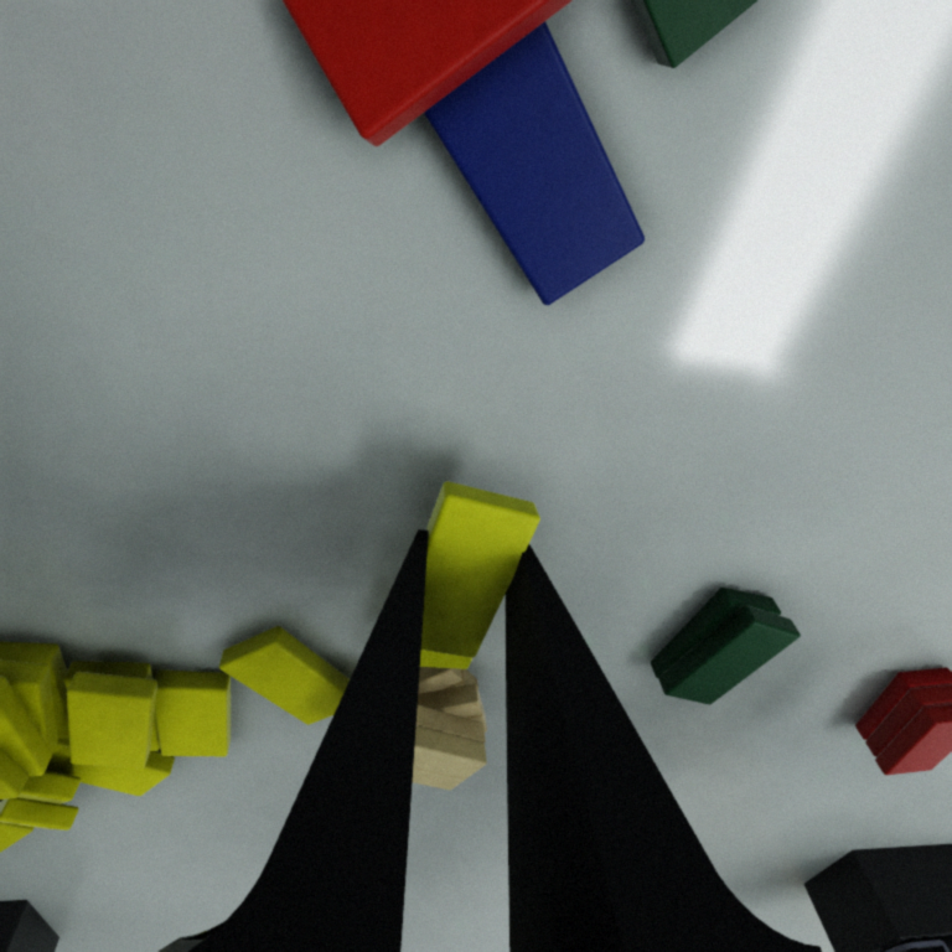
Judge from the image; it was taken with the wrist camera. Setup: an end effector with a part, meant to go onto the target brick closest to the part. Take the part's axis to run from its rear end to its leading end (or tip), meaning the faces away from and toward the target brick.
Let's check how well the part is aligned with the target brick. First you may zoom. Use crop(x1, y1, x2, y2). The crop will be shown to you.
crop(180, 200, 730, 750)
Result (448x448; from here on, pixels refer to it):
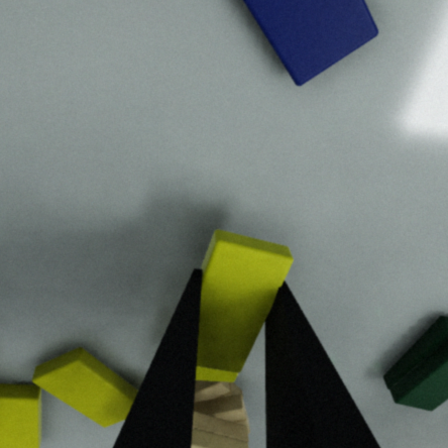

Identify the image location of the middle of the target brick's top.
(219, 345)

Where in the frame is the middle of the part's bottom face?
(227, 298)

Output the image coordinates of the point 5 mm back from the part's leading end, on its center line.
(229, 309)

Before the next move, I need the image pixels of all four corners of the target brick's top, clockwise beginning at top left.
(200, 299), (269, 306), (235, 383), (175, 380)

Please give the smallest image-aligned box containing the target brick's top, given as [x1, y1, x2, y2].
[175, 299, 269, 383]

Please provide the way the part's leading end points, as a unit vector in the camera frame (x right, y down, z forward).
[-0.13, -0.49, 0.86]

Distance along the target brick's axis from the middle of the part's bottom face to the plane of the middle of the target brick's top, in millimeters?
6 mm

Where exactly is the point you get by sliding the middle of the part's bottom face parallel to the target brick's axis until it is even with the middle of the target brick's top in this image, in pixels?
(225, 283)

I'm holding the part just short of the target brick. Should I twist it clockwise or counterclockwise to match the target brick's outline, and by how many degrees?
Counterclockwise, 6 degrees.

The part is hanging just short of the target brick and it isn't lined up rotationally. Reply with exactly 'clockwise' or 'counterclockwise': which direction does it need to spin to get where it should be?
counterclockwise

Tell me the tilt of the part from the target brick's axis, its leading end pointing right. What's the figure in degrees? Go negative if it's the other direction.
-2

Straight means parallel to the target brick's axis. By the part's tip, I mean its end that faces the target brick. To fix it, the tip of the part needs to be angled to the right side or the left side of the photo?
It needs to be angled to the right side.

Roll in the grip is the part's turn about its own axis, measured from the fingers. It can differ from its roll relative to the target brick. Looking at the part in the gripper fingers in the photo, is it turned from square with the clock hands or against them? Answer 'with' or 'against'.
with

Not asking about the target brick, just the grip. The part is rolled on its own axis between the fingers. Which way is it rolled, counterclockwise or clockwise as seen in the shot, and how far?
Clockwise, 6°

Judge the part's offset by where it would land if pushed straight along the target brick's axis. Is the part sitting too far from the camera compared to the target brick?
No

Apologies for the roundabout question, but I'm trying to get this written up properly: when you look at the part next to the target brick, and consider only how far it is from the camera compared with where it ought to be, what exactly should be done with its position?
Move it farther from the camera

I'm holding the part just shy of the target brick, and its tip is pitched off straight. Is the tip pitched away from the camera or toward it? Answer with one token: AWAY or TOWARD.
AWAY

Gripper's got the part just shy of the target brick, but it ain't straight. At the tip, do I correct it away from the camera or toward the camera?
Toward
